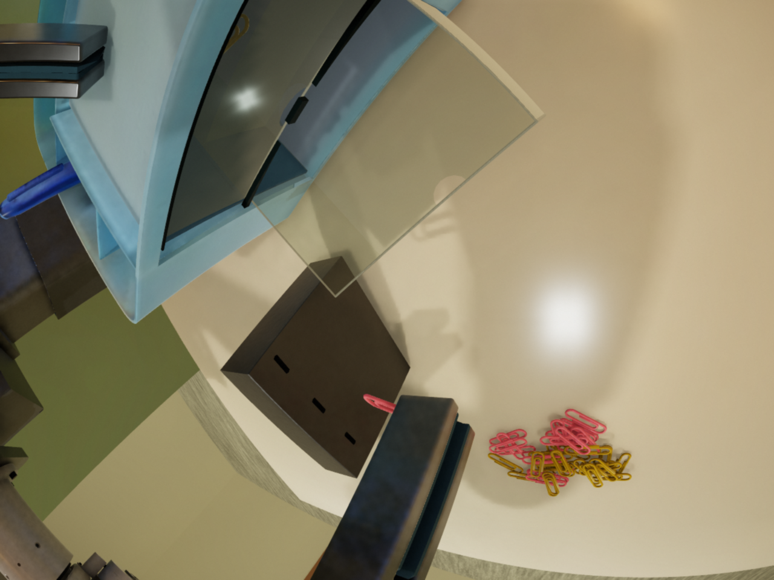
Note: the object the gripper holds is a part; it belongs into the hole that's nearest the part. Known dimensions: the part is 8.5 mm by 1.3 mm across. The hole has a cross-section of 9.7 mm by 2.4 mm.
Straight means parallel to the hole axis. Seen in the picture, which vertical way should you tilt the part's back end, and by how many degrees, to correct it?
Up, 12°
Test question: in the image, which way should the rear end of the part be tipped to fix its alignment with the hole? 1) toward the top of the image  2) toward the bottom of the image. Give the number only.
1
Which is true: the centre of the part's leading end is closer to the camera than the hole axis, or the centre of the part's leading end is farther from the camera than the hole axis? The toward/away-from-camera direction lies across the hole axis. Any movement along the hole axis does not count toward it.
farther
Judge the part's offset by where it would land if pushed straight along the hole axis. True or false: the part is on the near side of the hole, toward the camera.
False
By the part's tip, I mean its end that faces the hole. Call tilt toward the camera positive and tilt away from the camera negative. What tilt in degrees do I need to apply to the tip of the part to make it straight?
+6°
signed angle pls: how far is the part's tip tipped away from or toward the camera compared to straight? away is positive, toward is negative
+6°
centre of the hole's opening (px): (318,405)
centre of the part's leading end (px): (365,398)
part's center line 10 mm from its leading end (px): (382,405)
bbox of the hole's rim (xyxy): [312, 397, 325, 413]
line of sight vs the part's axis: 46 degrees
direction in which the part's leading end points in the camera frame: [-0.71, -0.05, 0.70]
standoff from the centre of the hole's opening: 24.2 mm
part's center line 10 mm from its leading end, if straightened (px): (385,400)
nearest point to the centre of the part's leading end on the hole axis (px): (361,412)
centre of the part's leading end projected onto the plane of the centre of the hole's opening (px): (322,393)
